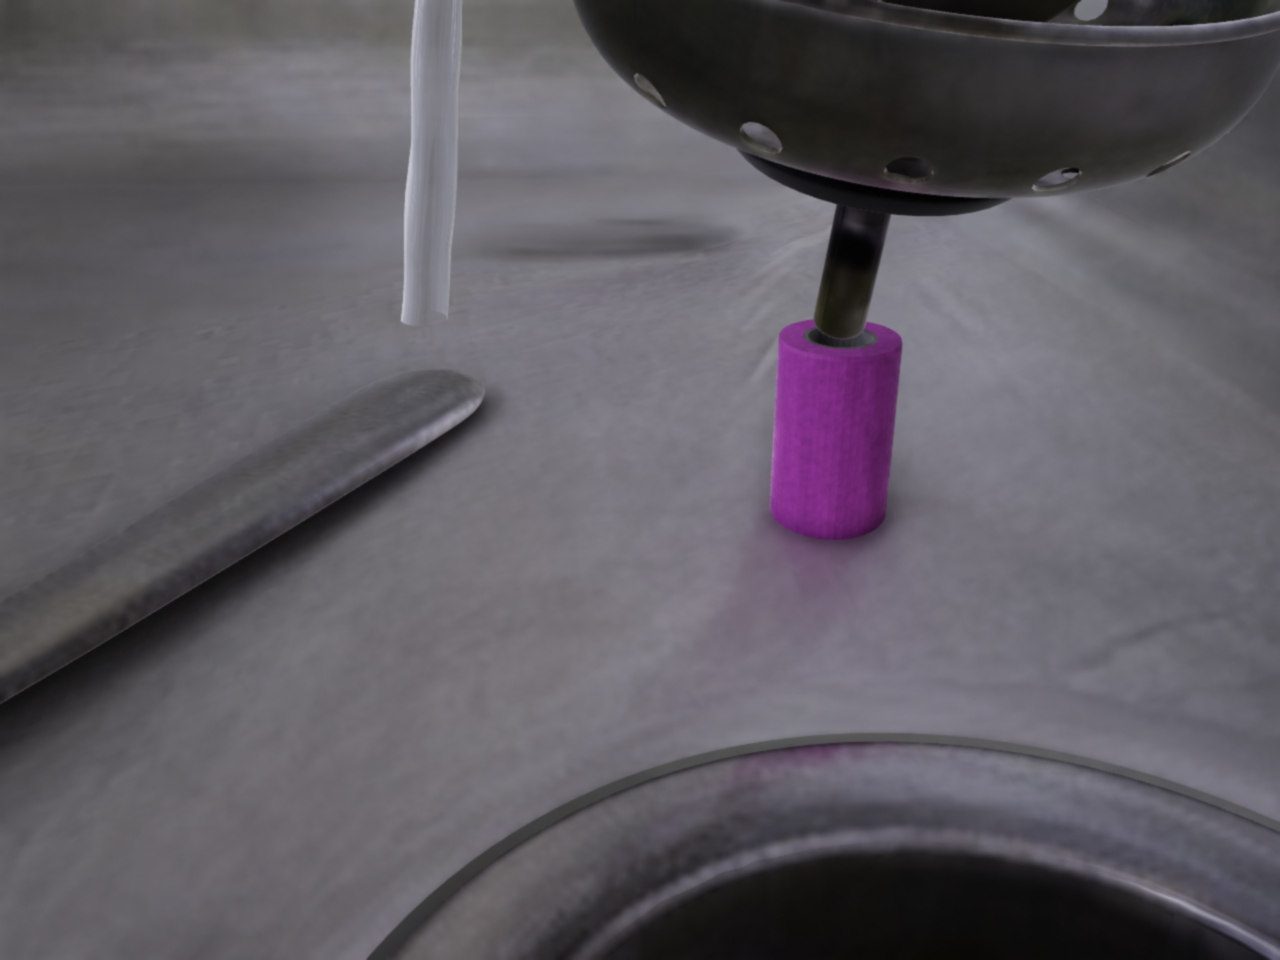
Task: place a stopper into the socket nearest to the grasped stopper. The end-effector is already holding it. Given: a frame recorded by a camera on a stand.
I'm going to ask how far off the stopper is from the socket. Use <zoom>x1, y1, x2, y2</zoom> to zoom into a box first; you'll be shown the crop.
<zoom>650, 30, 1110, 490</zoom>
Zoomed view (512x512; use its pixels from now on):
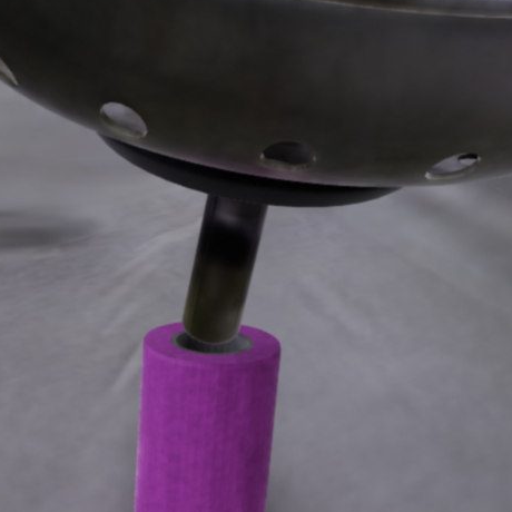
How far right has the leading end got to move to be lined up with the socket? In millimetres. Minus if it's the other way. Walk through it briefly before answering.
Leading end at (208, 333), socket at (211, 341)
Gap along the axis ≈ 4.1 mm
Pushed straight in, it lands at (206, 366)
Its miss has a component of 3.6 px left
Scale that way ≈ 8.3 px/mm
Offset = 3.6 / 8.3 = 0.4 mm
Answer: 0.4
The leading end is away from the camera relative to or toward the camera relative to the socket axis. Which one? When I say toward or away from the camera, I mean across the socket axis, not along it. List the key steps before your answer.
Leading end at (208, 333), socket at (211, 341)
Gap along the axis ≈ 4.1 mm
Pushed straight in, it lands at (206, 366)
Its miss has a component of 25.0 px toward the camera
Scale that way ≈ 2.67 px/mm
Offset = 25.0 / 2.67 = 9.4 mm
Answer: toward
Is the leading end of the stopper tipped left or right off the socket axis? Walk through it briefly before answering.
Leading end at (208, 333)
30 mm back along its center line: (263, 85)
If it were straight, that would be at (228, 67)
The difference has a component of 35.6 px right
At about 9.58 px/mm, that's 35.6 / 9.58 = 3.7 mm
Its upper end leans asin(3.7 / 30) = 7° that way, so its leading end points left
Answer: left
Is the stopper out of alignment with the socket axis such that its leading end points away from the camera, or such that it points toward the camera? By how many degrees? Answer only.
away, 12°
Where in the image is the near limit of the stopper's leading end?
(206, 348)
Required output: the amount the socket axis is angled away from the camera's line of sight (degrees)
72°
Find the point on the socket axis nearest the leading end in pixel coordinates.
(214, 310)
